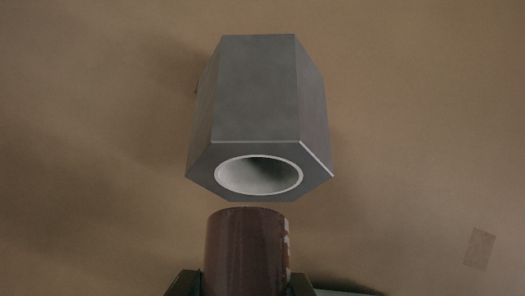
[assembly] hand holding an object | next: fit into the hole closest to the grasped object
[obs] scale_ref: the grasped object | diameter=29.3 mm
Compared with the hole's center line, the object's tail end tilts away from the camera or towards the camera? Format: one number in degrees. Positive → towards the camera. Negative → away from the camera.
1

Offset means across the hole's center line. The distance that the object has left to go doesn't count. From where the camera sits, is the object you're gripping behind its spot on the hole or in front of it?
In front

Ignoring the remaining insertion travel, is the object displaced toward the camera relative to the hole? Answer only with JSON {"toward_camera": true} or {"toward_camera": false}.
{"toward_camera": true}

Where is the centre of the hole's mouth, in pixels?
(258, 177)

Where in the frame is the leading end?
(247, 220)

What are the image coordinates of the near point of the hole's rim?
(259, 156)

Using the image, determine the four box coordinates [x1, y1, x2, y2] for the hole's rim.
[218, 156, 299, 193]

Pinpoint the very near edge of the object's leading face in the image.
(247, 204)

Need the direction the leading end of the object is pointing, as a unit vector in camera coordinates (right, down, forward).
[0.00, -0.84, 0.54]

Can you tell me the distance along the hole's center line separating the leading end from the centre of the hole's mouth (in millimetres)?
18

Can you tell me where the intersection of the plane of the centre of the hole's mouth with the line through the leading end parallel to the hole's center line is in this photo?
(249, 175)

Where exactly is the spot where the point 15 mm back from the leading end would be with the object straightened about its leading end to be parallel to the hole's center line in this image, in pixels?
(246, 263)
